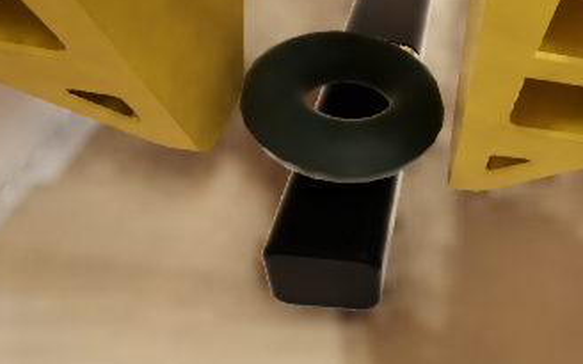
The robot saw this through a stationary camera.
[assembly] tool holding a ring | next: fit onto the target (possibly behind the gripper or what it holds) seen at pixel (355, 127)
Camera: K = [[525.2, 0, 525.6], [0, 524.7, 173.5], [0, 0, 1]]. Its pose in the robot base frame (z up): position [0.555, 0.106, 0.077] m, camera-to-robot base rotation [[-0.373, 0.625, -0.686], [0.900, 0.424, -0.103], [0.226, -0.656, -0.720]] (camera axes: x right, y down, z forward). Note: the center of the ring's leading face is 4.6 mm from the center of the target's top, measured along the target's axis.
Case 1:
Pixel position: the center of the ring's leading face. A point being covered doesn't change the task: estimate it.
[348, 119]
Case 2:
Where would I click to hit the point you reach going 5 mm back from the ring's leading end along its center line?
[347, 91]
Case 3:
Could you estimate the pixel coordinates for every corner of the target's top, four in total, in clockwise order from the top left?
[341, 33], [417, 47], [376, 259], [261, 248]
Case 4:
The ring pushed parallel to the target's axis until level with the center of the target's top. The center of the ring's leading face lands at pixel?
[348, 141]
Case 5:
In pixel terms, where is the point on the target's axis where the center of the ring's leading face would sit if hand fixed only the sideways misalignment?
[355, 104]
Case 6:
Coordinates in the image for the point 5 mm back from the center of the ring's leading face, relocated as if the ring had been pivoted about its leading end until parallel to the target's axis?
[347, 91]
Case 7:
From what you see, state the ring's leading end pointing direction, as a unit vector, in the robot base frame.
[0.03, 0.01, -1.00]
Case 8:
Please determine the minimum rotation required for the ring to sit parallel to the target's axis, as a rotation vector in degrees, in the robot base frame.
[-1, 2, 0]
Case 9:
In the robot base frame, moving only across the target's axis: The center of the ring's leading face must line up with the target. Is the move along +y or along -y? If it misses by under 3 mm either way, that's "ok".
ok
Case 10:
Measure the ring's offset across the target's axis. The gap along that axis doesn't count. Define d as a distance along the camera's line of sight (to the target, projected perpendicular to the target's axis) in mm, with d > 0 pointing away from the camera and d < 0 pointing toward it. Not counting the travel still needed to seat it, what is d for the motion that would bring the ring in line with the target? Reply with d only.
3.1
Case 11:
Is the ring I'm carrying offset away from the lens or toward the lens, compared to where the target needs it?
It's offset toward the lens.
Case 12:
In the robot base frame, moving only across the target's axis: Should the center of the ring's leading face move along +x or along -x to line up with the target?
-x
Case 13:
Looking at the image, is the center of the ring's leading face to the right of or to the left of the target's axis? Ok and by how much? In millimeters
Left, 1.0 mm
